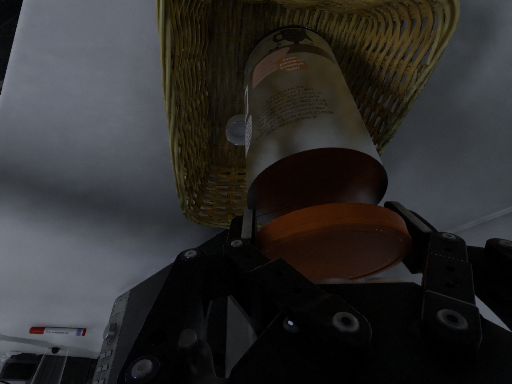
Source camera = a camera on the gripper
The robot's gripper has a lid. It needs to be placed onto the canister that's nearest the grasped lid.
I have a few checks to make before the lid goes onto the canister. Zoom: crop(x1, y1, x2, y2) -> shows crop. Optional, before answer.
crop(190, 50, 460, 320)
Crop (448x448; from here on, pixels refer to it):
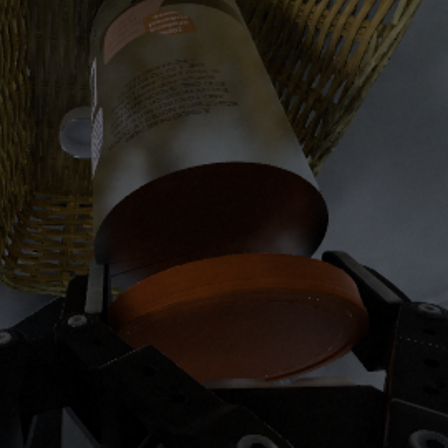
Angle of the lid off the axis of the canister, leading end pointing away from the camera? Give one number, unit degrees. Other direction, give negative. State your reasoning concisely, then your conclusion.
Leading end at [225, 320]
10 mm back along its center line: [231, 351]
If it were straight, that would be at [231, 350]
The difference has a component of 0.6 px away from the camera
At about 1.38 px/mm, that's 0.6 / 1.38 = 0.4 mm
Its back end leans asin(0.4 / 10) = 2° that way, so its leading end points towards the camera
Answer: -2
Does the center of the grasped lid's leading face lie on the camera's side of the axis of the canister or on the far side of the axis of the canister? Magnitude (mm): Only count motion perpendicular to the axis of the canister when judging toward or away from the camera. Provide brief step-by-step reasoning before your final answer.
Leading end at [225, 320], canister at [208, 247]
Gap along the axis ≈ 19.6 mm
Pushed straight on, it lands at [214, 268]
Its miss has a component of 21.8 px away from the camera
Scale that way ≈ 1.73 px/mm
Offset = 21.8 / 1.73 = 12.6 mm
Answer: 12.6 mm to the far side
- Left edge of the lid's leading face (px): [107, 338]
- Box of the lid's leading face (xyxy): [102, 252, 357, 364]
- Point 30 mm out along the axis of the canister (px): [226, 333]
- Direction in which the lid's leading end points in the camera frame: [-0.03, -0.81, 0.59]
